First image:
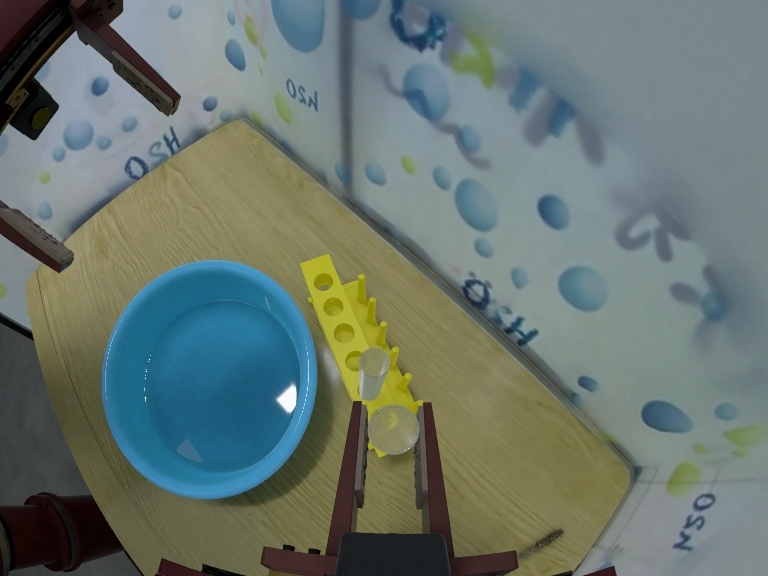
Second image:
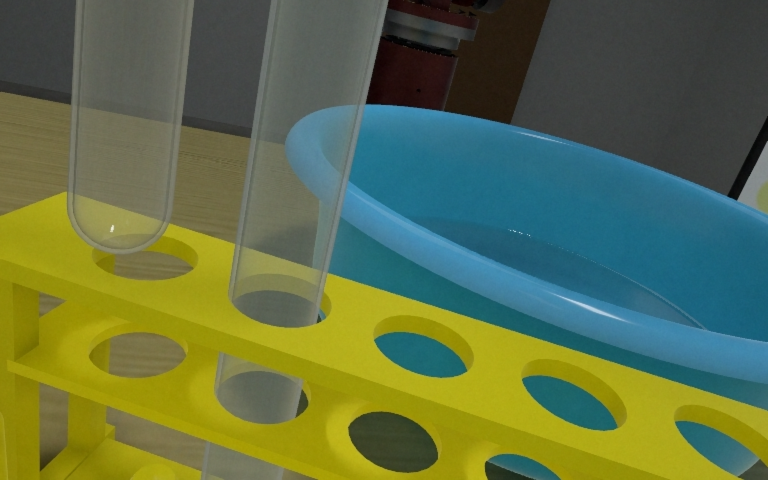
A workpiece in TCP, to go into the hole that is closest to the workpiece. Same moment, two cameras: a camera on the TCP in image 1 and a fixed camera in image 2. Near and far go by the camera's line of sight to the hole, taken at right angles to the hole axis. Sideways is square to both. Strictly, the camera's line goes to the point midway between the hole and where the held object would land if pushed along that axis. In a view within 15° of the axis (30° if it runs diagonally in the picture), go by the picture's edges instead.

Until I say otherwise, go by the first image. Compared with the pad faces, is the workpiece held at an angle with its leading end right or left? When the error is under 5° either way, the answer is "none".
none

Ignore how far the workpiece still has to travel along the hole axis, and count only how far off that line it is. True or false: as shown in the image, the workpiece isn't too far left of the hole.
True

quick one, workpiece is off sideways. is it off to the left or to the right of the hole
to the right

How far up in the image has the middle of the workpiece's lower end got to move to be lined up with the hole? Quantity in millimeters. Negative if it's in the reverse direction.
1

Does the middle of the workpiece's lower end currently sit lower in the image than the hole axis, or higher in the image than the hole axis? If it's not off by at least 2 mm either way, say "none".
none

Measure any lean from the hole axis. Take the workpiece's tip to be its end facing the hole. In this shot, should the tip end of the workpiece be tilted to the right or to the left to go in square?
It should be tilted to the left.
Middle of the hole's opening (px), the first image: [381, 419]
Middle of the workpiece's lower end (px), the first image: [388, 419]
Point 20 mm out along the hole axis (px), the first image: [382, 417]
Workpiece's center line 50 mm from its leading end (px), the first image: [389, 420]
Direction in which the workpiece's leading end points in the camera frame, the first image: [0.00, 0.36, 0.93]
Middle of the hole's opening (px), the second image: [146, 255]
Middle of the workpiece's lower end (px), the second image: [118, 251]
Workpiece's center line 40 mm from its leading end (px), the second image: [132, 54]
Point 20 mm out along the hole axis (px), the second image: [153, 170]
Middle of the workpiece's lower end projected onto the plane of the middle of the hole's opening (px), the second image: [117, 261]
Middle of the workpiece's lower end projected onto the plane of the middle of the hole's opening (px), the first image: [388, 419]

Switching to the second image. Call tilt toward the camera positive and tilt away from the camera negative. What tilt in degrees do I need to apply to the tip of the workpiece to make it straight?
-6°

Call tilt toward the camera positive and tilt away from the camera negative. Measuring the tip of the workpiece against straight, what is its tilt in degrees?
+6°
